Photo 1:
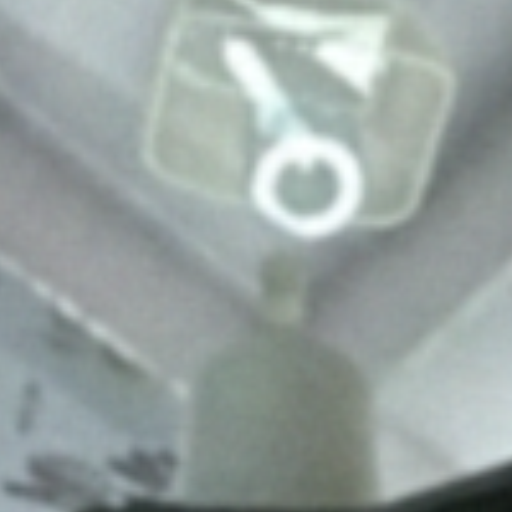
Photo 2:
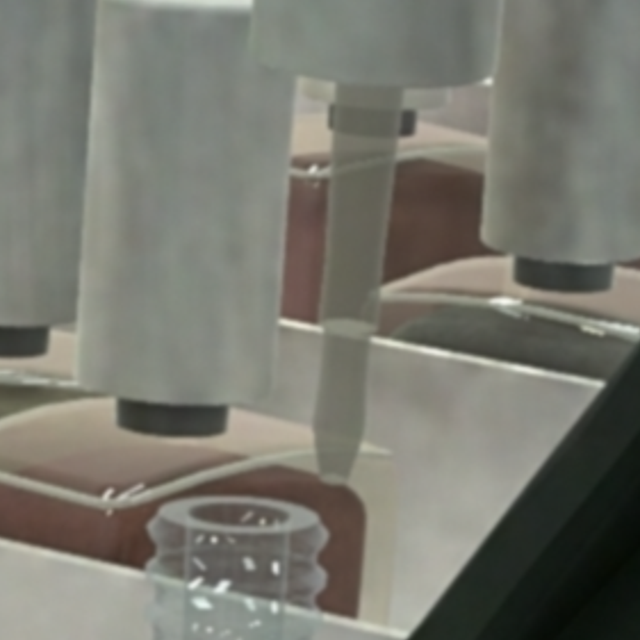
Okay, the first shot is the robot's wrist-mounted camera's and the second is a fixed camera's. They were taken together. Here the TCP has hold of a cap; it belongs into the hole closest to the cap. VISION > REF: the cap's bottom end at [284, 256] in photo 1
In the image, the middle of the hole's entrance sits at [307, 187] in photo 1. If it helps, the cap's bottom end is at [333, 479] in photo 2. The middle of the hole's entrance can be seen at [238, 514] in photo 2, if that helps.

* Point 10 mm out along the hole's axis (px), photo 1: [313, 232]
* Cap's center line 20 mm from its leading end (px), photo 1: [281, 368]
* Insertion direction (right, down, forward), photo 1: [0.00, -0.53, 0.85]
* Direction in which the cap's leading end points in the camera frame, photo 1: [0.06, -0.56, 0.83]
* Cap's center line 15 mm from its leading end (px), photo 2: [354, 249]
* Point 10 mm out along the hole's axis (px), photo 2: [246, 360]
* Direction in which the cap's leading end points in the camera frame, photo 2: [-0.08, 0.96, 0.28]
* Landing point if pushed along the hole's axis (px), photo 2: [331, 525]
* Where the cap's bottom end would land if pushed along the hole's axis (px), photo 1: [282, 242]
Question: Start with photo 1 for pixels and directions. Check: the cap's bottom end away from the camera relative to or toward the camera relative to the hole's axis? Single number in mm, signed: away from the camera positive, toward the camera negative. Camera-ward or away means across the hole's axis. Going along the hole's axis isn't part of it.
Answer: 5
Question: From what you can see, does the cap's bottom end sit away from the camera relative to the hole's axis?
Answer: Yes
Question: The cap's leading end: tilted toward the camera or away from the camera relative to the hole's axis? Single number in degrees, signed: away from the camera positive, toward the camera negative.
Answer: -1
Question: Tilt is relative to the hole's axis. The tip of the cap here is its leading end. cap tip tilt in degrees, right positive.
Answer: 3
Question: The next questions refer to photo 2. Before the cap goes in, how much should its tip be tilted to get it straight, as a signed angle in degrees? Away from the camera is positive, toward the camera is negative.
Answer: -3°
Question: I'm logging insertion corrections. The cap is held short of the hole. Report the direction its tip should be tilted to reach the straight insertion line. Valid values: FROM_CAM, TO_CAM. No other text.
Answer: TO_CAM
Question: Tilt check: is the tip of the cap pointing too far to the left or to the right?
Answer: left
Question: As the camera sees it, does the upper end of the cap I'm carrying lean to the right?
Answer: Yes
